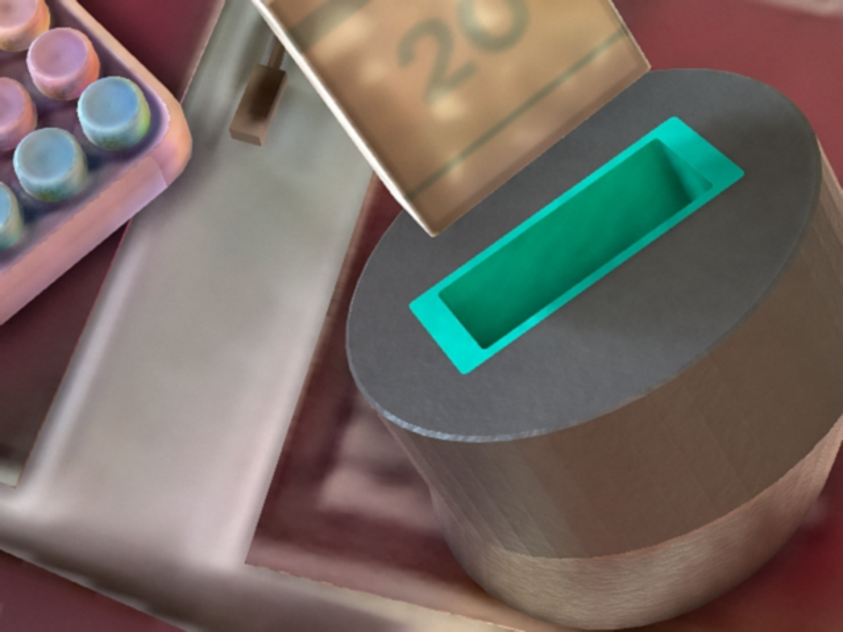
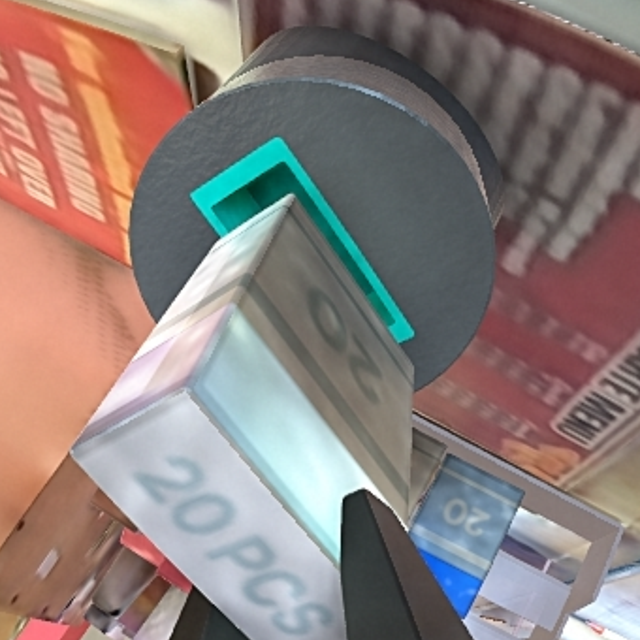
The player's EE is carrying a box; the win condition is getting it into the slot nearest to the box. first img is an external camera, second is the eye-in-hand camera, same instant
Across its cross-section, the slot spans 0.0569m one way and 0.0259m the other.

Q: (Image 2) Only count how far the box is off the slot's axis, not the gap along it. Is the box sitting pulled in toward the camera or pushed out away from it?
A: Pulled in toward the camera, 3.2 mm.
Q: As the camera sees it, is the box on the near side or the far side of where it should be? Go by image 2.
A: the near side
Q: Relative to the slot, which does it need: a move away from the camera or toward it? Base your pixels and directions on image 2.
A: away
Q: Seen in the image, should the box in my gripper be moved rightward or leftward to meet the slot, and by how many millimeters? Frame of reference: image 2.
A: Leftward, 6.5 mm
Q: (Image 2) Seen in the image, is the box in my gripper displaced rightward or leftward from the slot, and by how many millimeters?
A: Rightward, 6.5 mm
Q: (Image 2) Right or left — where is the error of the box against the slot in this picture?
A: Right
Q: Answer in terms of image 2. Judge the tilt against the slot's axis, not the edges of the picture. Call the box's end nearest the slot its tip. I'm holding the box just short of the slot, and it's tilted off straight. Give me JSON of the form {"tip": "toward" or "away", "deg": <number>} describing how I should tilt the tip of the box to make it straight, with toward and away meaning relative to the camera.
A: {"tip": "toward", "deg": 4}
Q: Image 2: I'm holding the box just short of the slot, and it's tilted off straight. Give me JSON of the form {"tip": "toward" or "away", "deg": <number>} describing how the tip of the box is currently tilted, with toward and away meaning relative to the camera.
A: {"tip": "away", "deg": 4}
